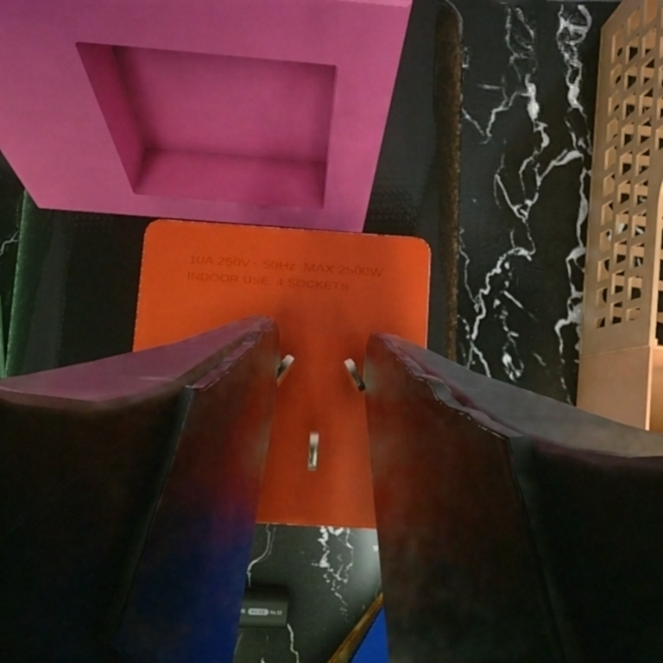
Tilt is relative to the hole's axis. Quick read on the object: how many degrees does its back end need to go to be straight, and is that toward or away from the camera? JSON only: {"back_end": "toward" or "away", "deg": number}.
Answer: {"back_end": "toward", "deg": 16.6}
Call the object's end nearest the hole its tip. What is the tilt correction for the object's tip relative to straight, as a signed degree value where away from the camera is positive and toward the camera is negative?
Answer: +16.6°
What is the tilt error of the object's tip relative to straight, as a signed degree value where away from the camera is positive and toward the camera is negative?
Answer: -16.6°
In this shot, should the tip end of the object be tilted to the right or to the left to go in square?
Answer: It should be tilted to the right.
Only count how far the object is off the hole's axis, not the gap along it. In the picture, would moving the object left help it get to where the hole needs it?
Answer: Yes
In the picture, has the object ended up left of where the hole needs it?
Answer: No
